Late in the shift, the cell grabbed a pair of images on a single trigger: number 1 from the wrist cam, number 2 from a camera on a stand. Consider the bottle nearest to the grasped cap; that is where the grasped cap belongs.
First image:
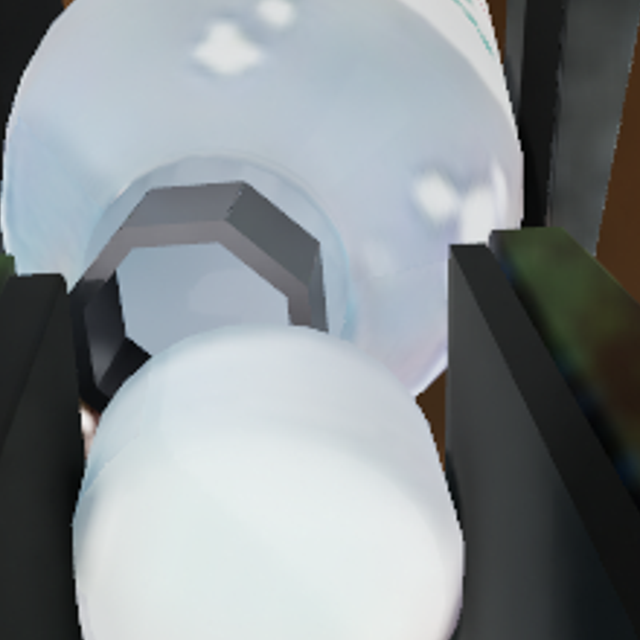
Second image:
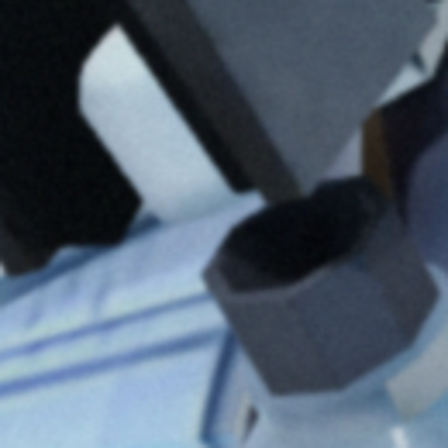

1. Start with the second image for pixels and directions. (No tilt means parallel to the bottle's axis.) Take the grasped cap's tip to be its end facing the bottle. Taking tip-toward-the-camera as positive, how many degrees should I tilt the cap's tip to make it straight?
-5 degrees

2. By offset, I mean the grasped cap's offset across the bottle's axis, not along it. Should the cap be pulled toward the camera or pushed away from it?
pulled

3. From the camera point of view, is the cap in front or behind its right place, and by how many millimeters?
Behind, 9 mm

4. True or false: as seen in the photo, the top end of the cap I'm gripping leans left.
True

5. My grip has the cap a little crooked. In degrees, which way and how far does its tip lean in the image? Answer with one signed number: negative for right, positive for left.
-6°

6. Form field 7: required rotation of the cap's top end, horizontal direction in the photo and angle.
Right, 6°
